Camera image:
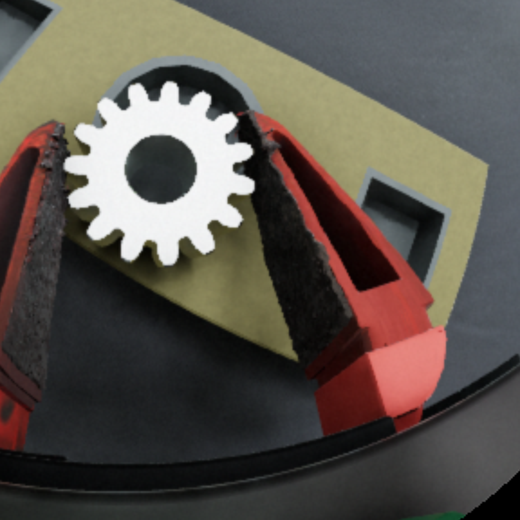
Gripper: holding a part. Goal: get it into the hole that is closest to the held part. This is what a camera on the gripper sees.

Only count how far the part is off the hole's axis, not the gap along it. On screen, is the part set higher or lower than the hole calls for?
lower
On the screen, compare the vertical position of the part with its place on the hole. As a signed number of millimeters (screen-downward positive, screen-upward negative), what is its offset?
+16 mm
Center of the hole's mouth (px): (181,133)
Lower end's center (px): (155,190)
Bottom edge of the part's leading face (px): (156,267)
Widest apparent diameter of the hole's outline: 154 px
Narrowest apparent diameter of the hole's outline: 145 px
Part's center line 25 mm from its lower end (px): (160,168)
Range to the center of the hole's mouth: 11.8 cm
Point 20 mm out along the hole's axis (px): (187,107)
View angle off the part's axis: 11 deg
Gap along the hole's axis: 0.1 cm
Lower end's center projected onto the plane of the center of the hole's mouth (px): (155,190)
